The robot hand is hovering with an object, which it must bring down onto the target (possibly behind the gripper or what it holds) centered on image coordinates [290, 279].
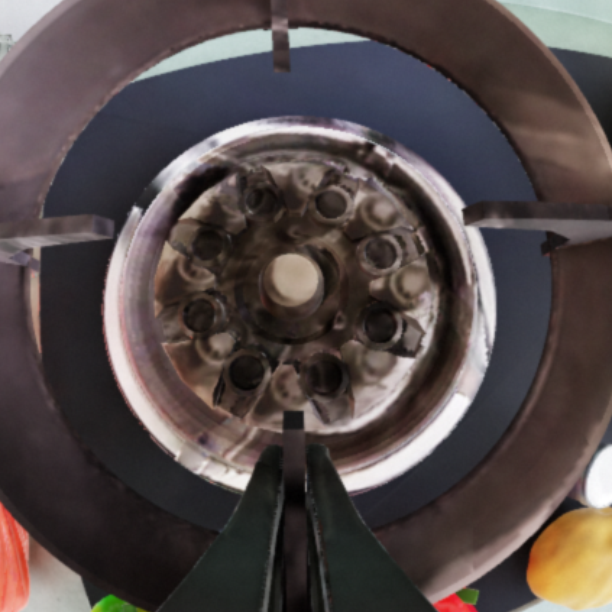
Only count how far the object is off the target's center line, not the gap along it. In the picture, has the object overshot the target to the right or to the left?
It has overshot to the right.
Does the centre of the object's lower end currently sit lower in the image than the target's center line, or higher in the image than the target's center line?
Lower
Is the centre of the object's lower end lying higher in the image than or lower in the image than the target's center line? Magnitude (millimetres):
4.4 mm lower
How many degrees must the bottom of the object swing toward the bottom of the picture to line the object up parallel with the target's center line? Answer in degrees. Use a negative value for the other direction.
6
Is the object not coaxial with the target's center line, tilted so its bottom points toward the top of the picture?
Yes
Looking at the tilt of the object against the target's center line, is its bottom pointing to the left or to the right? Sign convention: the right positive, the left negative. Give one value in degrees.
-1
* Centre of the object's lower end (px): [289, 256]
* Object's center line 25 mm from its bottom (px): [288, 237]
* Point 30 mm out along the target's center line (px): [288, 260]
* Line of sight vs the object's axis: 13°
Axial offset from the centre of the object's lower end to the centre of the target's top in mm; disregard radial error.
Hard to tell from nearly end-on: probably 46 to 65 mm. A side view would help.
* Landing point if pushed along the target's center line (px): [292, 288]
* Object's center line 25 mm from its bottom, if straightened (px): [286, 229]
